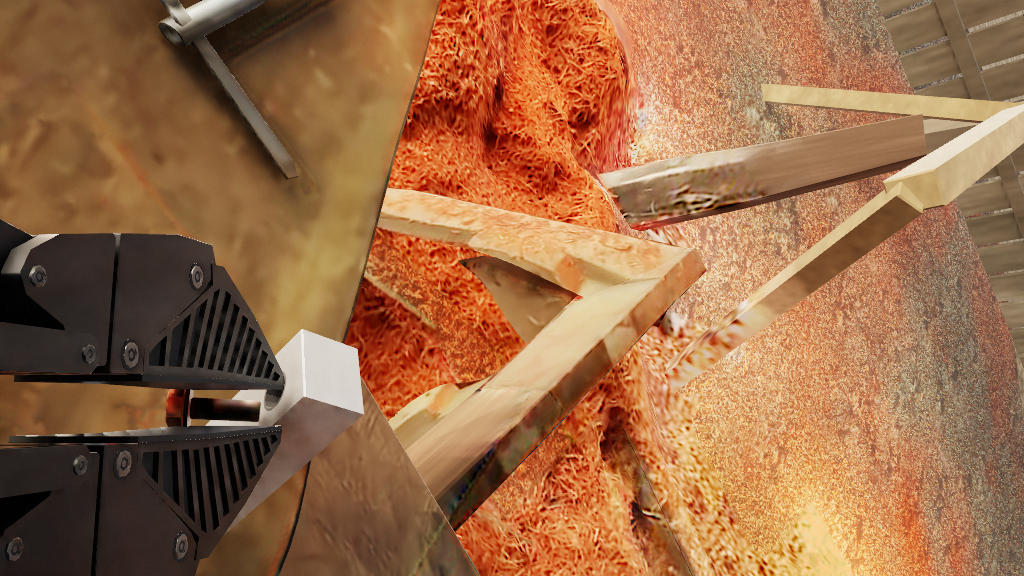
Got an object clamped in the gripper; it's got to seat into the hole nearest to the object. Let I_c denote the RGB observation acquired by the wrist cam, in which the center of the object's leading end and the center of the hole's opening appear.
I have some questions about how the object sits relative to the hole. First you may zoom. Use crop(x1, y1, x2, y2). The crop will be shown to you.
crop(110, 310, 320, 520)
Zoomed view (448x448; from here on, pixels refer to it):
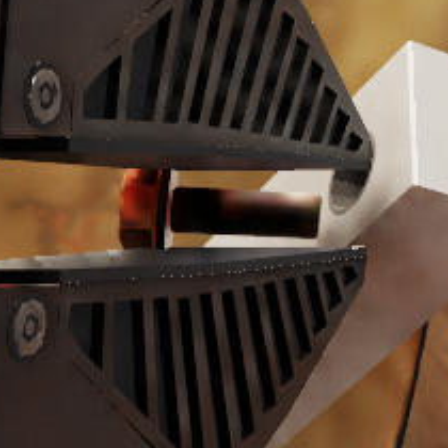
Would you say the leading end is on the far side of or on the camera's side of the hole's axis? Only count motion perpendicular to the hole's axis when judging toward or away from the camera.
camera's side
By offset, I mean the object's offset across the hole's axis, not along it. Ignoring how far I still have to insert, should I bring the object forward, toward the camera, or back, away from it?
I should bring it back.
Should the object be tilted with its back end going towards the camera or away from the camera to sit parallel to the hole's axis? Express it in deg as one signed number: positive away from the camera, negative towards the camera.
-25
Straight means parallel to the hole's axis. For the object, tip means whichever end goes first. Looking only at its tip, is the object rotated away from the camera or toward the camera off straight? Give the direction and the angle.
Toward the camera, 25°
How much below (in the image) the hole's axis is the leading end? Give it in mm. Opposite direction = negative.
6
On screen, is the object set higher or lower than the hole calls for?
lower
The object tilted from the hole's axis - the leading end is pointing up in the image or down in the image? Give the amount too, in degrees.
15° up
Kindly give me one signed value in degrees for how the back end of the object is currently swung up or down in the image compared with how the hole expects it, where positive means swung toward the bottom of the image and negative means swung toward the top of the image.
+15°
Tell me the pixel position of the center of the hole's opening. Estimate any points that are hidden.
(351, 172)
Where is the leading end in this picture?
(320, 216)
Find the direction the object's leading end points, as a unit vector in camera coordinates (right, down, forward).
[0.95, 0.07, 0.29]
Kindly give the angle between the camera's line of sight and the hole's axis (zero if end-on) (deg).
65
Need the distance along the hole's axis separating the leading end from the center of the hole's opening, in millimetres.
3
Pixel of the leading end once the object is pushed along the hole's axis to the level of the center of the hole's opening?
(339, 221)
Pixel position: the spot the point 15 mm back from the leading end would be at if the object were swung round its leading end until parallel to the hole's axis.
(206, 185)
